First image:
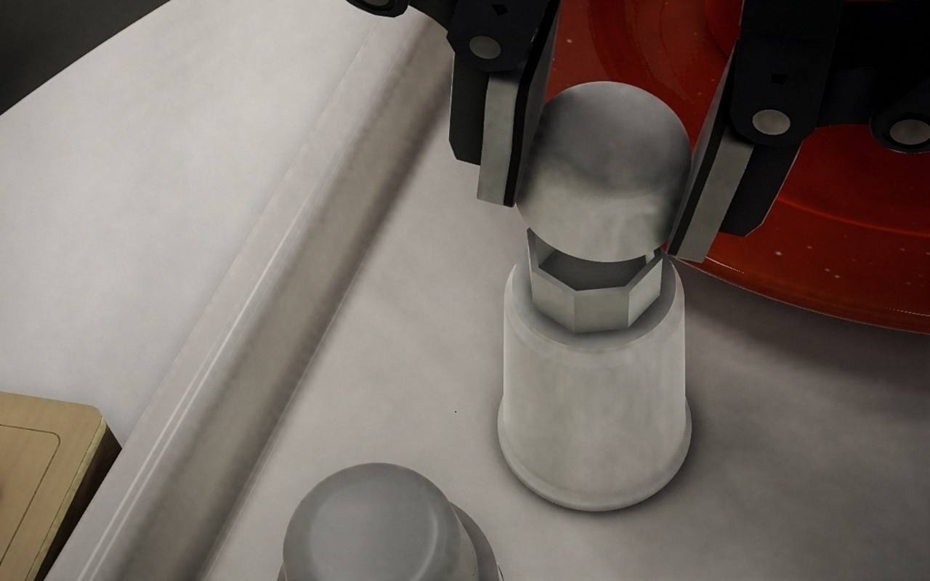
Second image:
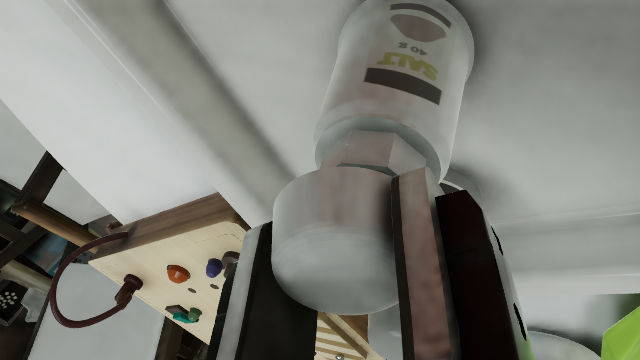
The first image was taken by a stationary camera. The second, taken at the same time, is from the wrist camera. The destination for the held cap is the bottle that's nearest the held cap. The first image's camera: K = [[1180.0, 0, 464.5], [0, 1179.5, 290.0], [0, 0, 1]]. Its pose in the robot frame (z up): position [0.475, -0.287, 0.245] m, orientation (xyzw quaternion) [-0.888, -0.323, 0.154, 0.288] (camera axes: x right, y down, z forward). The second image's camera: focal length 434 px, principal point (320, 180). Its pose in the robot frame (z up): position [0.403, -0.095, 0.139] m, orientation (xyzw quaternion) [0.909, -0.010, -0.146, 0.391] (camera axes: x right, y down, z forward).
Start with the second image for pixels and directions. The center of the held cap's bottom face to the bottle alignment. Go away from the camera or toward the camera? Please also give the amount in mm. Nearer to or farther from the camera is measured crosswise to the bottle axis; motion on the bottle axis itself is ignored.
3.9 mm away

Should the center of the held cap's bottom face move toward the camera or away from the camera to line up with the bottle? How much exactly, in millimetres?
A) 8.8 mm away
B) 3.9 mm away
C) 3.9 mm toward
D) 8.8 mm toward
B

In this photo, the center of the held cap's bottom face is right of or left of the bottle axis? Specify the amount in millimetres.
3.2 mm left

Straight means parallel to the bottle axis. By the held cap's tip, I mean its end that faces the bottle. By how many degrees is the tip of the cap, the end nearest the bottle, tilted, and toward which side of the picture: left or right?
10° to the left

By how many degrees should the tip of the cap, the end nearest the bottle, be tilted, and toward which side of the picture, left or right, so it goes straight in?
10° to the right

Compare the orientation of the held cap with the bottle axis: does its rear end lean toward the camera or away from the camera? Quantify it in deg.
3 degrees toward

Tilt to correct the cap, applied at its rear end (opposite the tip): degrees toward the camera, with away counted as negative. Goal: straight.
-3°
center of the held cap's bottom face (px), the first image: (599, 189)
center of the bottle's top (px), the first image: (593, 243)
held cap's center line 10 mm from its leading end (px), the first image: (607, 155)
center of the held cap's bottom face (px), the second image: (347, 220)
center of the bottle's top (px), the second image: (366, 201)
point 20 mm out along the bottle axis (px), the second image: (348, 273)
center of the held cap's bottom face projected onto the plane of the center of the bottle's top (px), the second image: (356, 187)
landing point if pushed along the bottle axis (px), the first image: (598, 223)
